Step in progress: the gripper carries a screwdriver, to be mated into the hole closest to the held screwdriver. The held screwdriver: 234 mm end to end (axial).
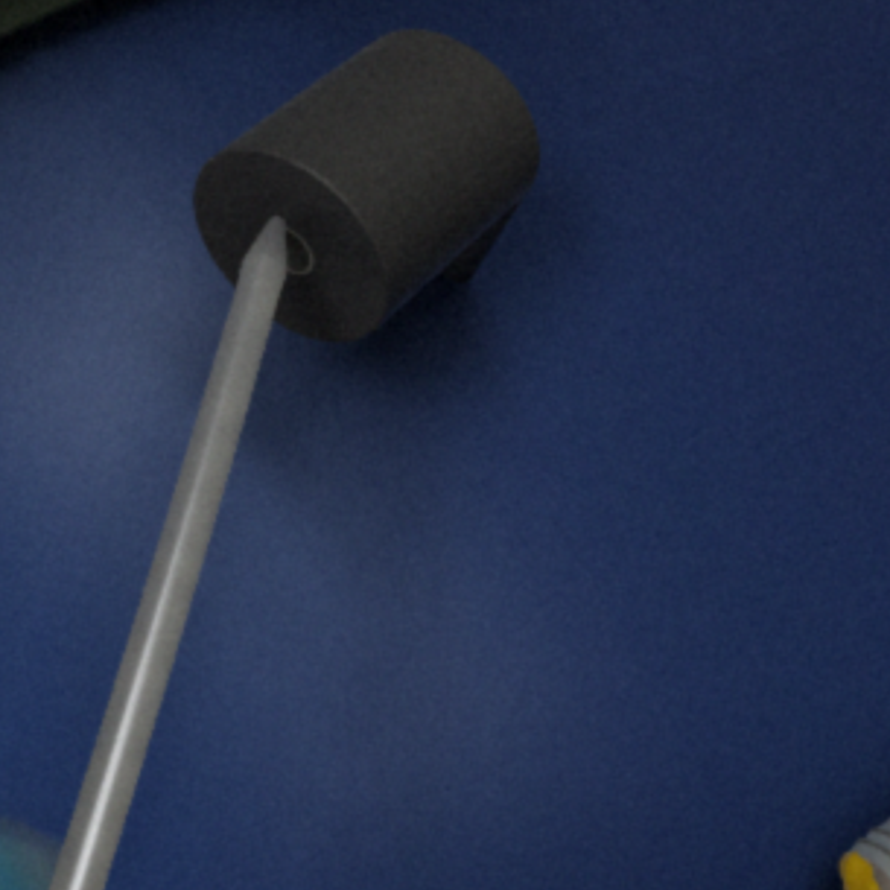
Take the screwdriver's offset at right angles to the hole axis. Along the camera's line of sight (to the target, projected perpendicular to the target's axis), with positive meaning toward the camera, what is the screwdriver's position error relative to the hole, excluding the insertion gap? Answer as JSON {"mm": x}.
{"mm": 7}
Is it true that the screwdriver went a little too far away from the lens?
No
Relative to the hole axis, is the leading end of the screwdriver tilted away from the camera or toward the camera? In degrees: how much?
away, 10°
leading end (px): [278, 219]
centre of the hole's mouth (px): [287, 249]
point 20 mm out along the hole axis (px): [208, 315]
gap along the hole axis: 3 mm
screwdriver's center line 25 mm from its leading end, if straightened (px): [174, 305]
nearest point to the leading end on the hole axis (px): [277, 256]
